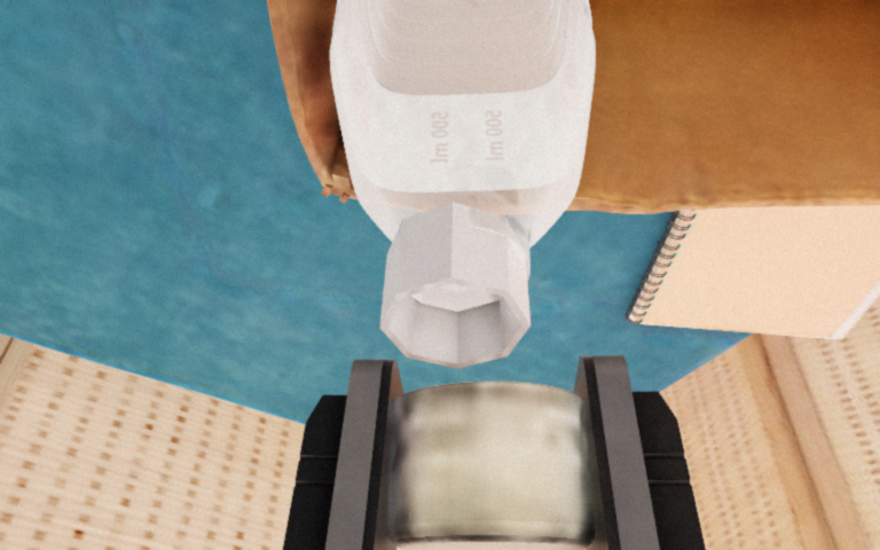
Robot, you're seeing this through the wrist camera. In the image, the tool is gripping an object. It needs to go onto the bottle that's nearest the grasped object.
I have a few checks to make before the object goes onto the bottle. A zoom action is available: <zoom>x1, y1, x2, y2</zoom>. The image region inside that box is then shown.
<zoom>250, 110, 690, 550</zoom>
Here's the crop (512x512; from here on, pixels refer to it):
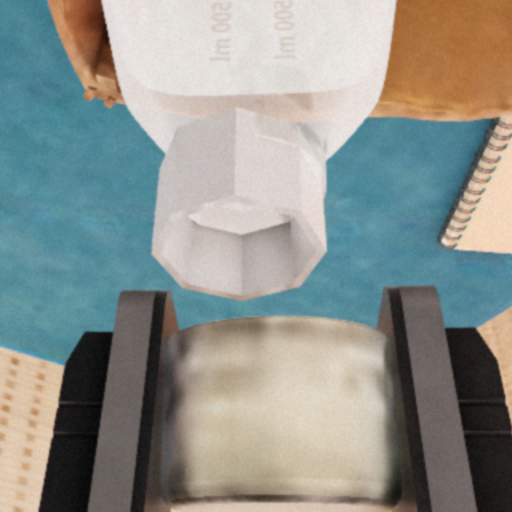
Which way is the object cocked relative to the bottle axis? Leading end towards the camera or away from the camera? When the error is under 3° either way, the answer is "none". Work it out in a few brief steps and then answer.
If it were straight, the object would be seen about 60° from end-on
It's seen about 76° from end-on
Its rear end leans 76 - 60 = 16° away from the camera, so its leading end points towards the camera
Final answer: towards
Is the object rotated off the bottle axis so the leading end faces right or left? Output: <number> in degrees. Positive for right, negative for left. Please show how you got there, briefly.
Leading end at (276, 347)
20 mm back along its center line: (280, 498)
If it were straight, that would be at (280, 488)
The difference has a component of 0.0 px right
At about 7.84 px/mm, that's 0.0 / 7.84 = 0.0 mm
Its rear end leans asin(0.0 / 20) = 0° that way
Final answer: 0
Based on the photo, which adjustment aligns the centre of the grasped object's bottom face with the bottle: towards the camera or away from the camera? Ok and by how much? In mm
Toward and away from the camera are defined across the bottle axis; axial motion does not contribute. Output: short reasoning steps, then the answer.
Leading end at (276, 347), bottle at (238, 252)
Gap along the axis ≈ 14.7 mm
Pushed straight on, it lands at (274, 263)
Its miss has a component of 11.3 px away from the camera
Scale that way ≈ 3.92 px/mm
Offset = 11.3 / 3.92 = 2.9 mm
Final answer: towards, 2.9 mm
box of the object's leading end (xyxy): [161, 314, 393, 373]
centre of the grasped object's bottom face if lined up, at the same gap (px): (238, 337)
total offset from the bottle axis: 6.1 mm
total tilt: 16°
